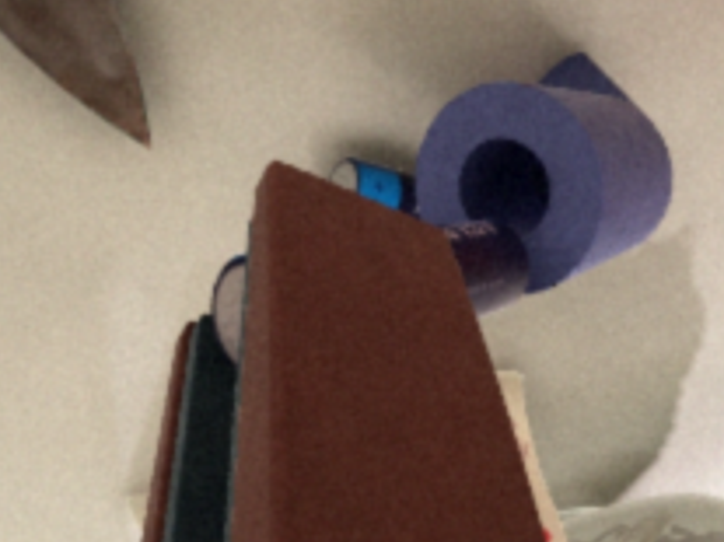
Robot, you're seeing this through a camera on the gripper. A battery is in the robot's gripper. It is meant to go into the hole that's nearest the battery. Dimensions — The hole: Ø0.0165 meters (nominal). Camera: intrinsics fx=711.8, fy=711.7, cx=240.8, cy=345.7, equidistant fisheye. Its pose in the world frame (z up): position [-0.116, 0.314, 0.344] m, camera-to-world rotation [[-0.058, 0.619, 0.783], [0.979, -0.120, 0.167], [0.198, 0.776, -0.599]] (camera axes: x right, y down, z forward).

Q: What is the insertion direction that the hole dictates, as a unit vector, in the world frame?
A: [0.30, 0.85, -0.43]
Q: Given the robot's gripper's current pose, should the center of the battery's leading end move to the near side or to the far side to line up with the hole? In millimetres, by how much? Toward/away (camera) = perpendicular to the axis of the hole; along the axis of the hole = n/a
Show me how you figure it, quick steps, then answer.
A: Leading end at (490, 265), hole at (502, 189)
Gap along the axis ≈ 7.3 mm
Pushed straight in, it lands at (511, 258)
Its miss has a component of 9.6 px to the far side
Scale that way ≈ 5.44 px/mm
Offset = 9.6 / 5.44 = 1.8 mm
Answer: Near side, 1.8 mm
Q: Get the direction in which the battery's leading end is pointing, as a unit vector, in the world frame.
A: [0.32, 0.87, -0.38]
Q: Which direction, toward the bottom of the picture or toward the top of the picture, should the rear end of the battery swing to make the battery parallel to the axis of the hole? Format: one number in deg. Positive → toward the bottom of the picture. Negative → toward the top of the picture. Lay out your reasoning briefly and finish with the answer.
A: Leading end at (490, 265)
50 mm back along its center line: (241, 323)
If it were straight, that would be at (255, 348)
The difference has a component of 26.8 px toward the top of the picture
At about 9.9 px/mm, that's 26.8 / 9.9 = 2.7 mm
Its rear end leans asin(2.7 / 50) = 3° that way, so its leading end points toward the bottom of the picture
Answer: 3
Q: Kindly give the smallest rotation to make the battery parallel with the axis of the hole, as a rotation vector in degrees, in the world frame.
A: [-3, 1, 0]
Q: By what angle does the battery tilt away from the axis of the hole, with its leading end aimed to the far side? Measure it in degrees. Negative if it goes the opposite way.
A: -1
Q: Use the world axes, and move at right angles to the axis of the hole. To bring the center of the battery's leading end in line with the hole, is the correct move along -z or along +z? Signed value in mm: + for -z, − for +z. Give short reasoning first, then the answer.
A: Move toward the bottom of the picture ≈ -10.9 mm, along [0.63, 0.16, 0.76]
Move to the far side ≈ -1.8 mm, along [0.71, -0.50, -0.49]
z: -10.9 × 0.76 + -1.8 × -0.49 = -7.4 mm
Answer: 7.4
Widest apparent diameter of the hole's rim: 104 px
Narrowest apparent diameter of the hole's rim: 90 px
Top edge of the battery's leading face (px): (480, 220)
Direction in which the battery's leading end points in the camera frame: [0.76, -0.20, 0.62]
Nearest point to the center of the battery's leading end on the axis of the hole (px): (481, 193)
